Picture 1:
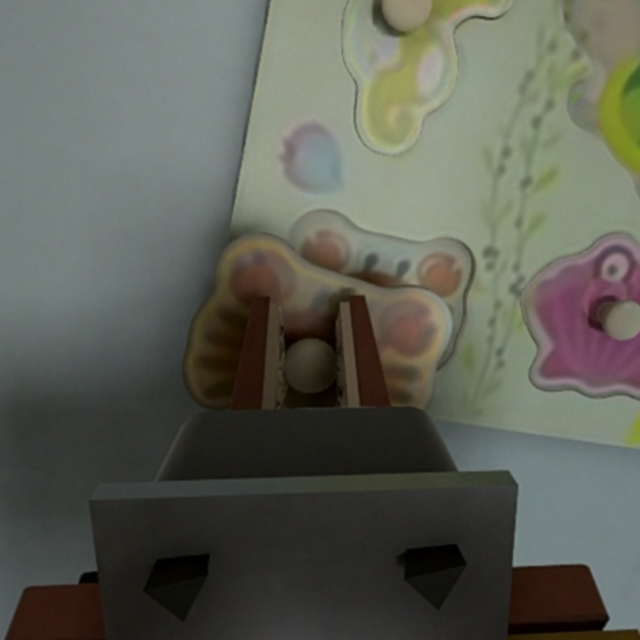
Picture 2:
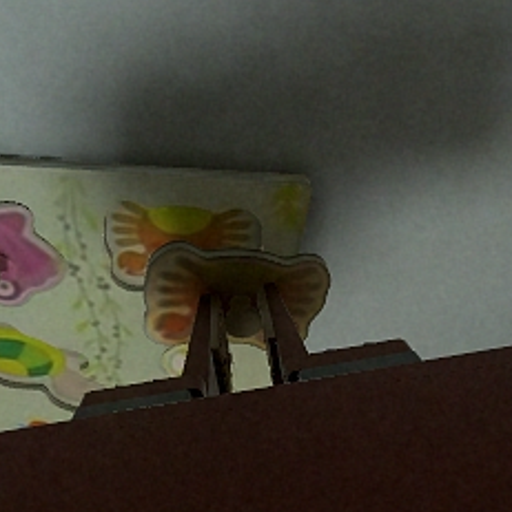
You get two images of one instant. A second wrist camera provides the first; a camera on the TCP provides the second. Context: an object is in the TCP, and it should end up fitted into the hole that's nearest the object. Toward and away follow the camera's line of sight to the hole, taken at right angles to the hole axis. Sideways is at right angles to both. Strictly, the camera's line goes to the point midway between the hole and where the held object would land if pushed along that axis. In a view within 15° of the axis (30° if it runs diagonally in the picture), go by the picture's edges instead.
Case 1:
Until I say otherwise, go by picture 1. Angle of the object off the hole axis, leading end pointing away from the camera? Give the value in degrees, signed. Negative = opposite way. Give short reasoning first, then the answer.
Leading end at (318, 346)
10 mm back along its center line: (319, 359)
If it were straight, that would be at (323, 360)
The difference has a component of 3.1 px towards the camera
At about 4.2 px/mm, that's 3.1 / 4.2 = 0.7 mm
Its rear end leans asin(0.7 / 10) = 4° that way, so its leading end points away from the camera
=> 4
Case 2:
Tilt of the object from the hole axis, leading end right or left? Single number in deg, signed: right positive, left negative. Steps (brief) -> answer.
Leading end at (318, 346)
10 mm back along its center line: (319, 359)
If it were straight, that would be at (323, 360)
The difference has a component of 2.7 px left
At about 4.47 px/mm, that's 2.7 / 4.47 = 0.6 mm
Its rear end leans asin(0.6 / 10) = 3° that way, so its leading end points right
=> 3
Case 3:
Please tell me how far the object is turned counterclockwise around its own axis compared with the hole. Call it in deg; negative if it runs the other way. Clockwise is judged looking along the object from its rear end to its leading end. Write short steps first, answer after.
Across its leading end, its midline runs from (197, 306) to (432, 385)
Matched to the hole, that would run from (194, 318) to (436, 374)
So it's rolled about 6° clockwise
=> -6
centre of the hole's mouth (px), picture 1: (374, 298)
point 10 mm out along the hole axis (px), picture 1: (381, 307)
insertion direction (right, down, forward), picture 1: [-0.15, -0.27, 0.95]
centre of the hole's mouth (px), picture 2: (182, 252)
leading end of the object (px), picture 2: (233, 297)
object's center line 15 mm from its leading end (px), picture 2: (238, 331)
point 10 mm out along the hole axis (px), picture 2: (181, 270)
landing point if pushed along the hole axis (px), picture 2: (233, 239)
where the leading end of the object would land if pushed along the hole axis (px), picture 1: (307, 313)
